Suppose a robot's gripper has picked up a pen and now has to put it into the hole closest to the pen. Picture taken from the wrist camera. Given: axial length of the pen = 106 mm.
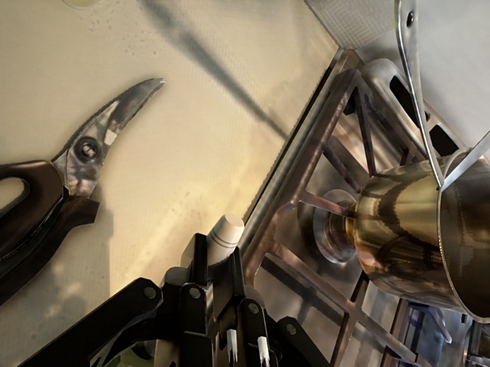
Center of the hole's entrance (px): [141, 347]
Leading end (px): [158, 344]
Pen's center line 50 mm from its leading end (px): [189, 292]
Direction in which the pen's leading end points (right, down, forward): [-0.47, 0.80, 0.37]
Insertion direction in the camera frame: [-0.63, 0.77, -0.06]
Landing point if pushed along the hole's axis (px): [150, 353]
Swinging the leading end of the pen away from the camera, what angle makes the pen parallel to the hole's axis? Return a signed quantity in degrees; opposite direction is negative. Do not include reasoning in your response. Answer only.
-26
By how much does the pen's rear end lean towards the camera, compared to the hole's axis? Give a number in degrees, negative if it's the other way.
26
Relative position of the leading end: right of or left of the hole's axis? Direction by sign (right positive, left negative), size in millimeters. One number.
7.0
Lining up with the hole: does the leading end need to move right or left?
Left
